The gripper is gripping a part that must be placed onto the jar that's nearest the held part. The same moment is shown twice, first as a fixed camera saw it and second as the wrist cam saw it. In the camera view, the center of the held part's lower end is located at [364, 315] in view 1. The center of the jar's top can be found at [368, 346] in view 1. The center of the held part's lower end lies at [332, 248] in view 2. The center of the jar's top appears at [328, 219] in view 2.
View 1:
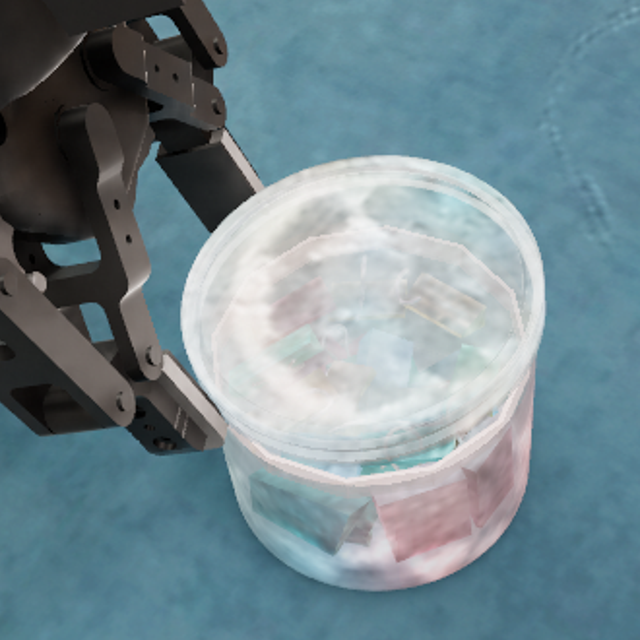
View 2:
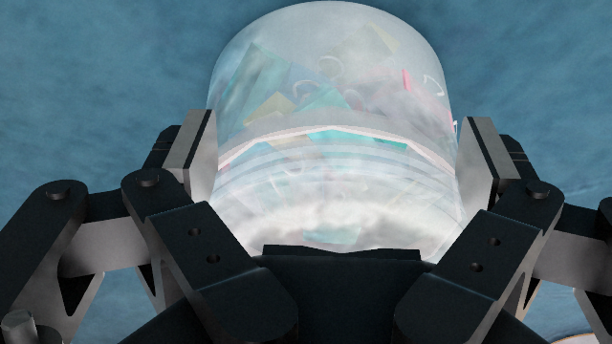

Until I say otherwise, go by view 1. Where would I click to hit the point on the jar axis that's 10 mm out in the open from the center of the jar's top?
[365, 324]
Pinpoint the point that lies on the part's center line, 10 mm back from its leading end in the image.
[359, 293]
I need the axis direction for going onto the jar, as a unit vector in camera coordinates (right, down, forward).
[0.10, 0.55, 0.83]
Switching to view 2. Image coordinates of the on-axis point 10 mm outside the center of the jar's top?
[328, 242]
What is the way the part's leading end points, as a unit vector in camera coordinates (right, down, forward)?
[0.03, -0.71, 0.70]
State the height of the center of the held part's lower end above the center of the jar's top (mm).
12.5
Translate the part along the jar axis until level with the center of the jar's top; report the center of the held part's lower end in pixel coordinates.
[332, 218]
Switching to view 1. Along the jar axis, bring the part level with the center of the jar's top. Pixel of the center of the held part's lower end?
[367, 342]
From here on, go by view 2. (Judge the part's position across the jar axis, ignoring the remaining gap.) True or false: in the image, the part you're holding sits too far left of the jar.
False
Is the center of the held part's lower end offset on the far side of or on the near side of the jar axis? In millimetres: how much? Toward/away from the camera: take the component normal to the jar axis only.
0.4 mm to the near side
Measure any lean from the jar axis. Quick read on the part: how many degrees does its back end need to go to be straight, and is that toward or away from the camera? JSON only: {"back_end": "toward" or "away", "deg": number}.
{"back_end": "away", "deg": 4}
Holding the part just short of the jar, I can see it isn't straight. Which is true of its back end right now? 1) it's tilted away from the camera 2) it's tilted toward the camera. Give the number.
2
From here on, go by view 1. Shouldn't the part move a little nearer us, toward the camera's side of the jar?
Yes
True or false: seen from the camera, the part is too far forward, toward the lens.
False
